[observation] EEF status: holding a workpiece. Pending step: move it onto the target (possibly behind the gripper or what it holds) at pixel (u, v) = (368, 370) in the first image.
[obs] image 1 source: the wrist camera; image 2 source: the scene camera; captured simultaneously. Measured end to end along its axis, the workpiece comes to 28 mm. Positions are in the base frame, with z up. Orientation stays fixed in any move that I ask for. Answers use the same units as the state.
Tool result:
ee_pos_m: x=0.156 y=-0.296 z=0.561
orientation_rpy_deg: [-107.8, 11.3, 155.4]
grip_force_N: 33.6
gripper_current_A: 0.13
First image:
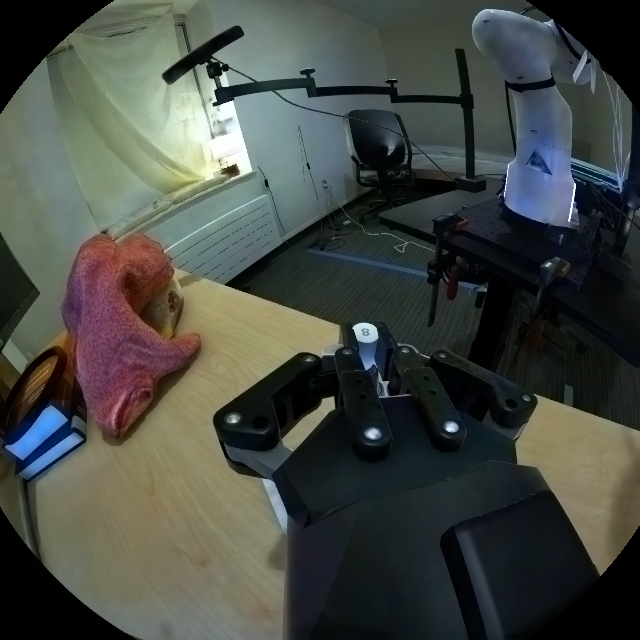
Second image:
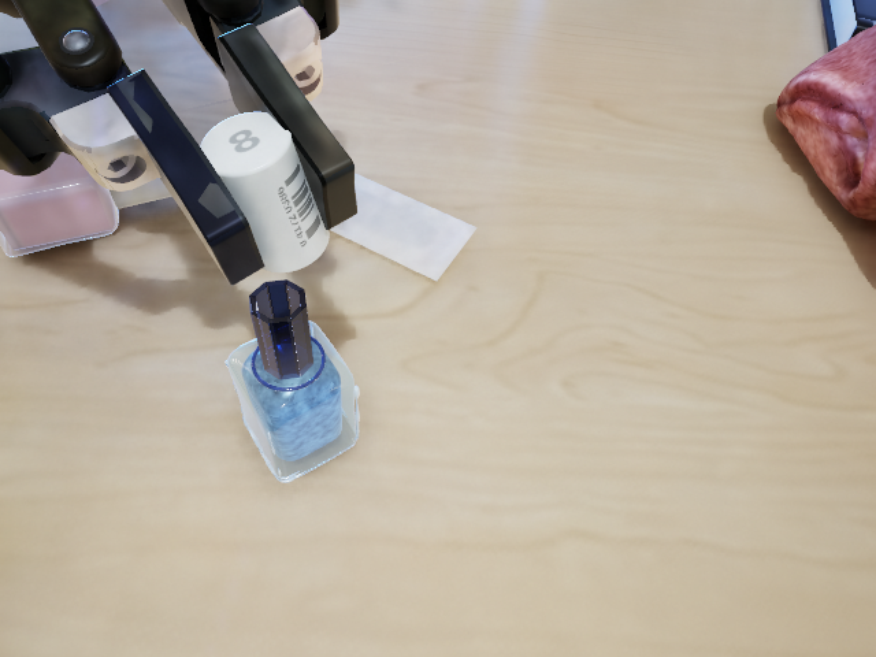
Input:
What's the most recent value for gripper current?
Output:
0.13 A

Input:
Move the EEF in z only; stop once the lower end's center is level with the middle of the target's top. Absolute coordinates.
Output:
x=0.156 y=-0.296 z=0.546

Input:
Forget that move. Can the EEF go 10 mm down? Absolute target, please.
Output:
x=0.156 y=-0.296 z=0.551
